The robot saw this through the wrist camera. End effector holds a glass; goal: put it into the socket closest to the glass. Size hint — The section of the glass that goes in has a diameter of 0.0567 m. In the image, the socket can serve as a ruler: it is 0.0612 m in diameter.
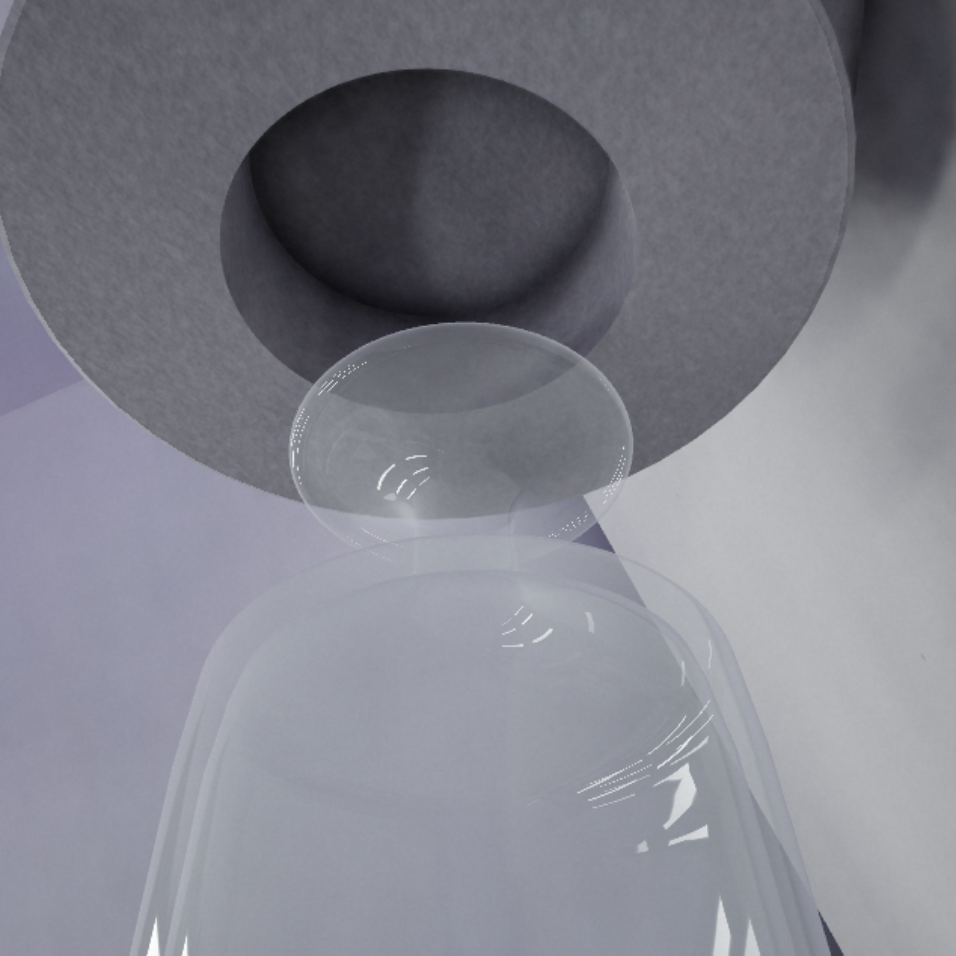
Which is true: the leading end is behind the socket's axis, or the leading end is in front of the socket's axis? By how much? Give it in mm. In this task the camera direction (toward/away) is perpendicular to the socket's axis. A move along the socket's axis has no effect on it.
behind, 32.2 mm

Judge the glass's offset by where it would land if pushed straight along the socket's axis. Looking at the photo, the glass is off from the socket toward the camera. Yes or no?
No

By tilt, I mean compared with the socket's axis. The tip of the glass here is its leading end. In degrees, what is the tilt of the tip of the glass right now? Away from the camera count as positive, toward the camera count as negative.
+2°

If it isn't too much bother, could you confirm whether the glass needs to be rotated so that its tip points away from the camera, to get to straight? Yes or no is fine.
No
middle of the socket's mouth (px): (430, 269)
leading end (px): (461, 450)
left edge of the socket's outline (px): (223, 272)
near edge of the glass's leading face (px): (461, 316)
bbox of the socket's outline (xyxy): [220, 69, 637, 413]
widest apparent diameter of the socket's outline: 417 px
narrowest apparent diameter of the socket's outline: 343 px
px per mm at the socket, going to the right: 6.7
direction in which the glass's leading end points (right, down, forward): [-0.03, -0.65, 0.76]
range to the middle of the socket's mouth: 12.7 cm

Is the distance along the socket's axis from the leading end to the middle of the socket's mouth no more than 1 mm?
no
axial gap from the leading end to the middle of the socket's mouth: 7.2 mm
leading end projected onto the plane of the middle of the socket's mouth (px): (460, 419)
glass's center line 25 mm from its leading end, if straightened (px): (465, 577)
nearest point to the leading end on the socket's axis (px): (430, 299)
